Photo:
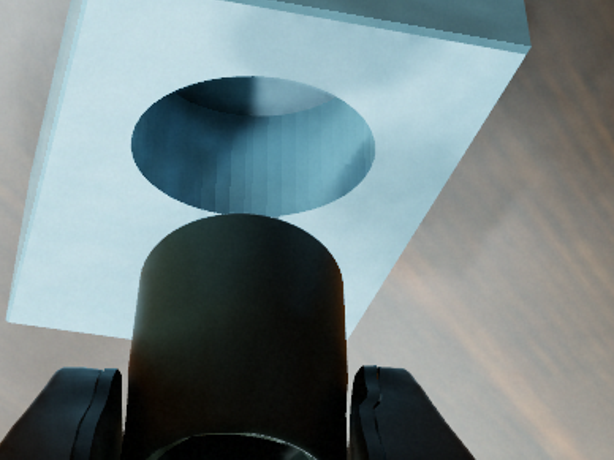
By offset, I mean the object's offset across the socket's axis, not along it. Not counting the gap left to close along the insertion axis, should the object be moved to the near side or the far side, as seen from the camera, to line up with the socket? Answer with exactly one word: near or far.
far
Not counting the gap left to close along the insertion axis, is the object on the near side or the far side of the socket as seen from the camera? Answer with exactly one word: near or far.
near
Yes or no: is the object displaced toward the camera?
Yes
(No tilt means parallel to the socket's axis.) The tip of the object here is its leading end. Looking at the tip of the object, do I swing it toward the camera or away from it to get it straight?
Toward
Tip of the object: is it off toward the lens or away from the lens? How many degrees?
Away from the lens, 15°
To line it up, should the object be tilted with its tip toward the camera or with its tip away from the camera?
Tilt it 15° with its tip toward the camera.
